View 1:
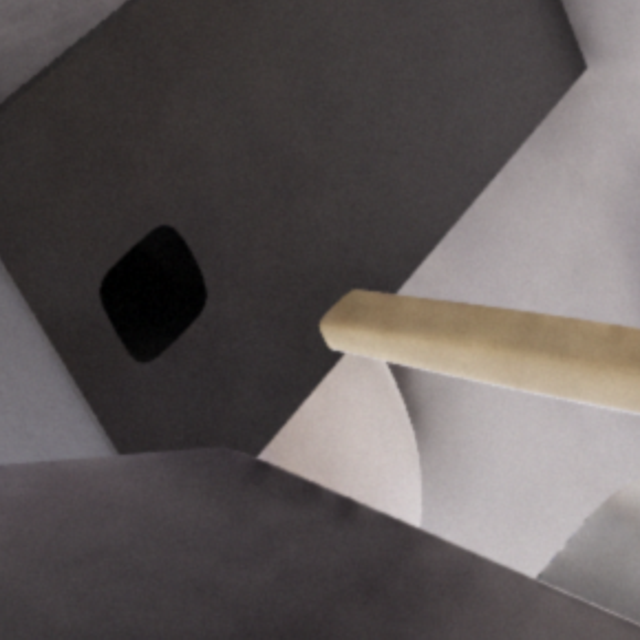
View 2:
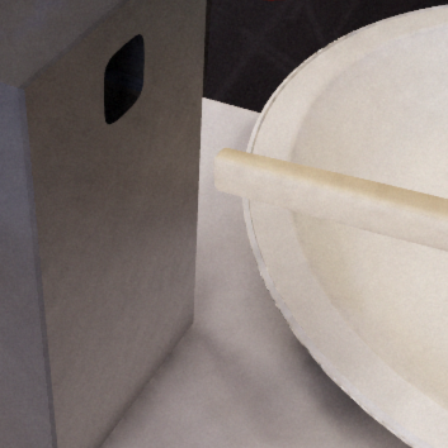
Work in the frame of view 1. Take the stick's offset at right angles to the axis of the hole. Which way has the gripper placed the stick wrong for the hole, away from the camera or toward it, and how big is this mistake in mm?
Away from the camera, 6 mm.
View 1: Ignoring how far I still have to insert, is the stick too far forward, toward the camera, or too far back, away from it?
It's too far back.
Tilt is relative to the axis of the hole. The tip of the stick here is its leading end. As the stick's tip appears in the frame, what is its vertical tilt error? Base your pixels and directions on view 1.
Tip tilted up
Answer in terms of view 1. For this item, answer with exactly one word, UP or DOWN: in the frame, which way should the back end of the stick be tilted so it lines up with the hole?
UP
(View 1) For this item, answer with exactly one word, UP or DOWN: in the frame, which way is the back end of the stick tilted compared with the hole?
DOWN
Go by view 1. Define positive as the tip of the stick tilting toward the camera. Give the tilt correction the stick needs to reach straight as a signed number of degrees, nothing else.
5.7
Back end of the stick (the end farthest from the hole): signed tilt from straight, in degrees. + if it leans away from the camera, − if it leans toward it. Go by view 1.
-5.7°
